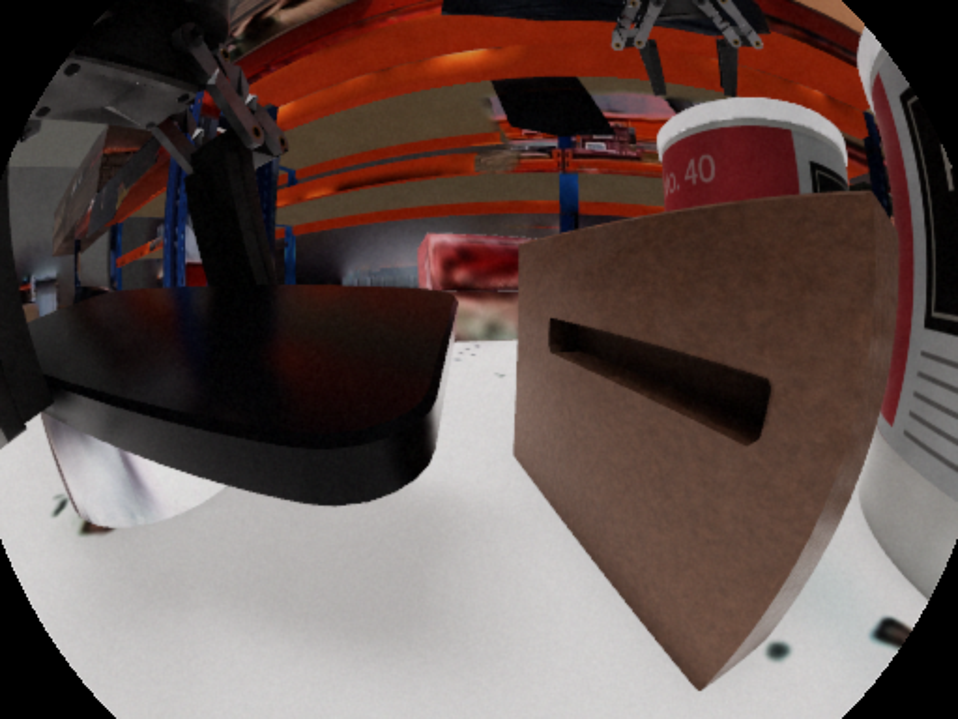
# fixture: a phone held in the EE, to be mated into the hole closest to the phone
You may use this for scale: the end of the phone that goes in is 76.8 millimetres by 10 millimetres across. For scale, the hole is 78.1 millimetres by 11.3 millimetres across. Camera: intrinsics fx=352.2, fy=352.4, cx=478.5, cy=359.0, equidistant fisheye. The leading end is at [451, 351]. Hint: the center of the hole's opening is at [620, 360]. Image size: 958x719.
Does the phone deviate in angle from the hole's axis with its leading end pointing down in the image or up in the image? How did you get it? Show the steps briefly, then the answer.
Leading end at [451, 351]
50 mm back along its center line: [227, 336]
If it were straight, that would be at [199, 363]
The difference has a component of 29.1 px up in the image
At about 4.87 px/mm, that's 29.1 / 4.87 = 6.0 mm
Its rear end leans asin(6.0 / 50) = 7° that way, so its leading end points down in the image
Answer: Down

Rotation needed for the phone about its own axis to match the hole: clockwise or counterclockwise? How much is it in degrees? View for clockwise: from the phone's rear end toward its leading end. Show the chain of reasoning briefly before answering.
Across its leading end, its midline runs from [449, 374] to [452, 326]
Matched to the hole, that would run from [449, 376] to [452, 325]
So it's rolled about 9° clockwise
Answer: Counterclockwise, 9°

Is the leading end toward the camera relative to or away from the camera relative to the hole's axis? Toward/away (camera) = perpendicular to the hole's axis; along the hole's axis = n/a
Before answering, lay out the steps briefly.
Leading end at [451, 351], hole at [620, 360]
Gap along the axis ≈ 39.1 mm
Pushed straight in, it lands at [625, 344]
Its miss has a component of 5.1 px toward the camera
Scale that way ≈ 2.61 px/mm
Offset = 5.1 / 2.61 = 2.0 mm
Answer: Toward

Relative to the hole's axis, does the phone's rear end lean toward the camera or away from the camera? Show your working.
If it were straight, the phone would be seen about 80° from end-on
It's seen about 93° from end-on
Its rear end leans 93 - 80 = 13° away from the camera, so its leading end points toward the camera
Answer: Away

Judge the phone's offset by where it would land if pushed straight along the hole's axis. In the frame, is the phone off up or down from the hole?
up

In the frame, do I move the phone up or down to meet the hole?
down
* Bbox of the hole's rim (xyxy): [548, 317, 772, 451]
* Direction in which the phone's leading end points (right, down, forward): [1.00, 0.07, 0.03]
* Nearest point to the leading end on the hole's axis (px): [450, 370]
